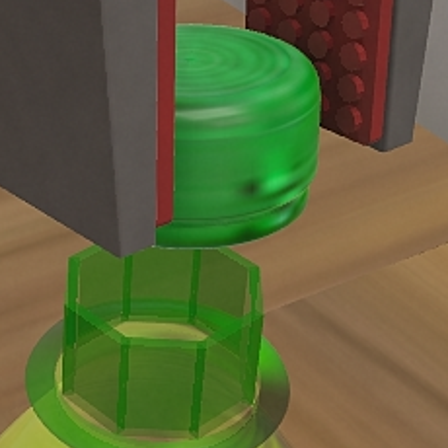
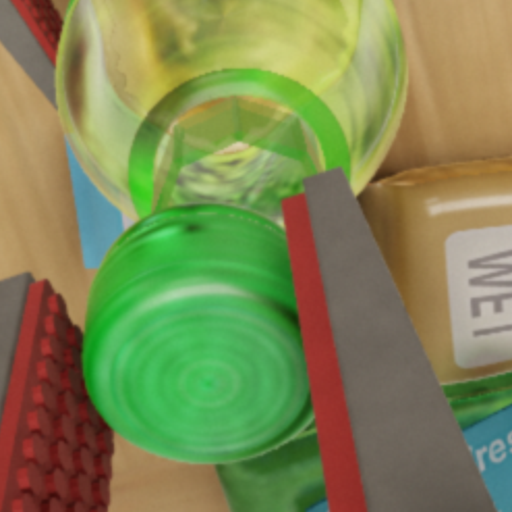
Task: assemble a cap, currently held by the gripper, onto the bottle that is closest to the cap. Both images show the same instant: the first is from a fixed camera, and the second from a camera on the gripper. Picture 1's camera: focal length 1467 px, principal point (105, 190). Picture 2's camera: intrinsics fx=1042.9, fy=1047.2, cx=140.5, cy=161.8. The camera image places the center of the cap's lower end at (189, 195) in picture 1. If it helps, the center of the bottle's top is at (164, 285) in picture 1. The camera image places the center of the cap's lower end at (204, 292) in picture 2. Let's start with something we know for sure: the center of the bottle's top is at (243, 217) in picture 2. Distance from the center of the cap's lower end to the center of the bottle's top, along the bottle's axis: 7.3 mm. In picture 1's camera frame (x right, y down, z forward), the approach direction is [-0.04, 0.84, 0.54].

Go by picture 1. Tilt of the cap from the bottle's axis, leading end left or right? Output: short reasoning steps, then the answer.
Leading end at (189, 195)
10 mm back along its center line: (189, 117)
If it were straight, that would be at (195, 122)
The difference has a component of 6.1 px left
At about 8.68 px/mm, that's 6.1 / 8.68 = 0.7 mm
Its rear end leans asin(0.7 / 10) = 4° that way, so its leading end points right
Answer: Right
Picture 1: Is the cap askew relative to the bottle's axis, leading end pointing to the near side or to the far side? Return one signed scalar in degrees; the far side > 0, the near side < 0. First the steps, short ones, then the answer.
If it were straight, the cap would be seen about 57° from end-on
It's seen about 64° from end-on
Its rear end leans 64 - 57 = 7° to the far side, so its leading end points to the near side
Answer: -7
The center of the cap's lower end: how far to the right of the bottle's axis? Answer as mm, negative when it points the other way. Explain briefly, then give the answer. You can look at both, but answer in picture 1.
Leading end at (189, 195), bottle at (164, 285)
Gap along the axis ≈ 7.3 mm
Pushed straight on, it lands at (185, 245)
Its miss has a component of 18.2 px right
Scale that way ≈ 8.41 px/mm
Offset = 18.2 / 8.41 = 2.2 mm
Answer: 2.2
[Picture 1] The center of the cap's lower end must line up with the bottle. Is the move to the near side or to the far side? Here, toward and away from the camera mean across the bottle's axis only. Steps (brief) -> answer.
Picture 1: leading end at (189, 195), bottle at (164, 285)
Picture 2: leading end at (204, 292), bottle at (243, 217)
Let g be the gap along the axis, d the offset away from picture 1's camera, and s the offset to the right in picture 1
s ≈ 2.2 mm
In picture 1 it looks 10.9 mm out along the axis: 0.81 g + 0.59 d = 10.9
In picture 2 it looks 9.0 mm out along the axis: 0.44 g + 0.8 d - 0.42 s = 9.0
Solving: g = 7.4 mm, d = 8.3 mm
Answer: Near side
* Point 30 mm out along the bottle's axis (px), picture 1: (180, 56)
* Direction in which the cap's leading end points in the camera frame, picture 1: [0.02, 0.90, 0.43]
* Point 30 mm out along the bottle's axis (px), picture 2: (255, 341)
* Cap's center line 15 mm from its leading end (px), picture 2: (208, 371)
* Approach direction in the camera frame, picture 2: [0.05, -0.39, 0.92]
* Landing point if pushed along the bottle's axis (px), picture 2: (204, 265)
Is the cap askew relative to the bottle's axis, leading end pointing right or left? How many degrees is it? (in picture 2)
Left, 1°
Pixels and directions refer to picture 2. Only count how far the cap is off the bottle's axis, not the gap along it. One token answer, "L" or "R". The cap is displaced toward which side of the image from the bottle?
L
